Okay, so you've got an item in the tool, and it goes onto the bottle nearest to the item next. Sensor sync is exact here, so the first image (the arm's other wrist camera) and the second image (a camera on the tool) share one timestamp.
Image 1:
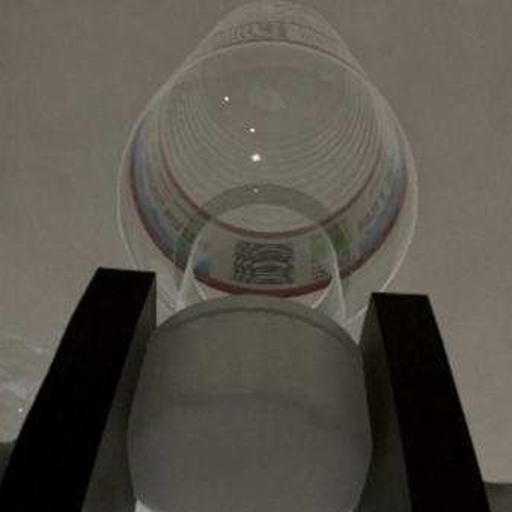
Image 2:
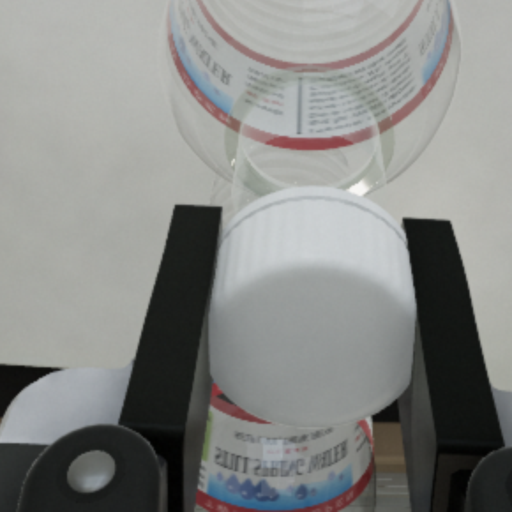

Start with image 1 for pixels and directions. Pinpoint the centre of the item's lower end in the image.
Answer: (251, 385)
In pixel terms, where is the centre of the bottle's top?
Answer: (262, 271)
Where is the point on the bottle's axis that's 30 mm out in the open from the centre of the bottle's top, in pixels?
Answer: (256, 387)
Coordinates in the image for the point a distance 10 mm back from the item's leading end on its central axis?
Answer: (247, 447)
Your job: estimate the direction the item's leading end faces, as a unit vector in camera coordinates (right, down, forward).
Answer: [0.05, -0.48, 0.88]
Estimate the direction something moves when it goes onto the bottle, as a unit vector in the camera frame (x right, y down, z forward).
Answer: [0.05, -0.40, 0.92]
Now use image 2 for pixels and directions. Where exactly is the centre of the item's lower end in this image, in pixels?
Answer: (313, 271)
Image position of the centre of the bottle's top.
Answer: (309, 143)
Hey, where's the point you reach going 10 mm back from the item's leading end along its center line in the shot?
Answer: (312, 323)
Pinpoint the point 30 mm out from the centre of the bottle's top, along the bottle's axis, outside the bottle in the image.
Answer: (308, 271)
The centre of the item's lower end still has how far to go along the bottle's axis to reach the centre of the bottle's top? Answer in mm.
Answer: 29.8 mm
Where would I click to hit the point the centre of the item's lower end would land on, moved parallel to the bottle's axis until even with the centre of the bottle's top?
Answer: (313, 144)
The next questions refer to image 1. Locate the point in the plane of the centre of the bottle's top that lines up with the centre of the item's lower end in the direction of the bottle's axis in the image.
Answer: (258, 271)
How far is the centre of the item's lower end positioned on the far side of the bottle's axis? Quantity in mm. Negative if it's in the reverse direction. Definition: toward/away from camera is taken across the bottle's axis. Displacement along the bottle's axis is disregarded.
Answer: -0.1
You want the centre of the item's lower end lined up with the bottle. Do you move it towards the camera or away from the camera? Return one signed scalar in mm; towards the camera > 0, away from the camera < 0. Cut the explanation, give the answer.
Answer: -0.1
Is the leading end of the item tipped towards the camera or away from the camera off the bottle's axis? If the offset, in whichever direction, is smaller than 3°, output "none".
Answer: towards
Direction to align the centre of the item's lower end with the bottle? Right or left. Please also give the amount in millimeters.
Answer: 0.7 mm right
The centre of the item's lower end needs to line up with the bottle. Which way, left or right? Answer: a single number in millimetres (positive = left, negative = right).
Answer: -0.7
